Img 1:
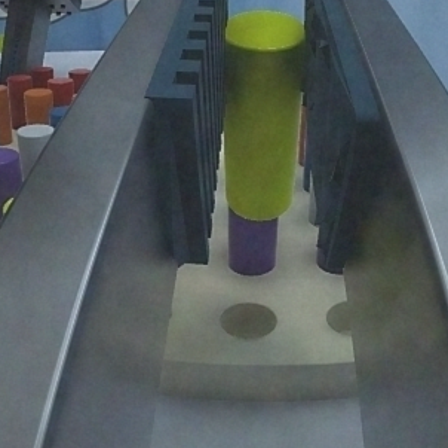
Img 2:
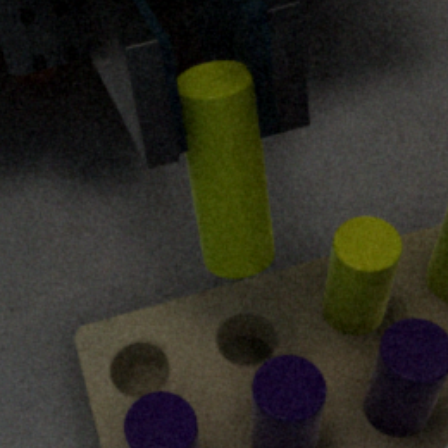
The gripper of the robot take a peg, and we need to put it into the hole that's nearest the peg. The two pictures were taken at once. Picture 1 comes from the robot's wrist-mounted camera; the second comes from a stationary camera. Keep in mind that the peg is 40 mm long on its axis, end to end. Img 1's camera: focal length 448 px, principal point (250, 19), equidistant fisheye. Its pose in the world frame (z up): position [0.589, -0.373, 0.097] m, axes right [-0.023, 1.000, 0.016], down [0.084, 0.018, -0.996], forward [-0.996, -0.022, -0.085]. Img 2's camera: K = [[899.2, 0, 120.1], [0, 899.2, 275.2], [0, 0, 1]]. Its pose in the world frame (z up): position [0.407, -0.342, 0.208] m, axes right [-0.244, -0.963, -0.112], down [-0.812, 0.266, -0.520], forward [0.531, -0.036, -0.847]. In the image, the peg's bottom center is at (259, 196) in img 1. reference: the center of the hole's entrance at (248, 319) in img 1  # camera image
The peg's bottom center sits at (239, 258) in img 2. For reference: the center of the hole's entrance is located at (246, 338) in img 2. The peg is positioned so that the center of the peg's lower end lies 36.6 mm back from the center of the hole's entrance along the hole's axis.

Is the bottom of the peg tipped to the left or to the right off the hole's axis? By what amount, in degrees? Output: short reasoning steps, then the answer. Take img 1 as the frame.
Bottom at (259, 196)
30 mm back along its center line: (262, 80)
If it were straight, that would be at (262, 58)
The difference has a component of 0.3 px to the left
At about 5.38 px/mm, that's 0.3 / 5.38 = 0.1 mm
Its rear end leans asin(0.1 / 30) = 0° that way
So: 0°
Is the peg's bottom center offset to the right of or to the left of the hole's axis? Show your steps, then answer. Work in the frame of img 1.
Bottom at (259, 196), hole at (248, 319)
Gap along the axis ≈ 36.6 mm
Pushed straight in, it lands at (255, 319)
Its miss has a component of 7.3 px to the right
Scale that way ≈ 4.05 px/mm
Offset = 7.3 / 4.05 = 1.8 mm
So: Right
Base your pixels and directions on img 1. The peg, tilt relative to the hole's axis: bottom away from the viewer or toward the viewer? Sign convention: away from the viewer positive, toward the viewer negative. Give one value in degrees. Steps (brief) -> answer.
If it were straight, the peg would be seen about 63° from end-on
It's seen about 42° from end-on
Its rear end leans 63 - 42 = 21° toward the viewer, so its bottom points away from the viewer
So: 21
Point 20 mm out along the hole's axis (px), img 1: (249, 258)
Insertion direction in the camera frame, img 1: [-0.02, 1.00, 0.08]
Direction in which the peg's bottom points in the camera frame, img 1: [-0.01, 0.90, 0.44]
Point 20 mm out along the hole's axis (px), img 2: (247, 296)
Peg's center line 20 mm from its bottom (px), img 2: (227, 174)
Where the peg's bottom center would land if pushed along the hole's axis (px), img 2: (239, 340)
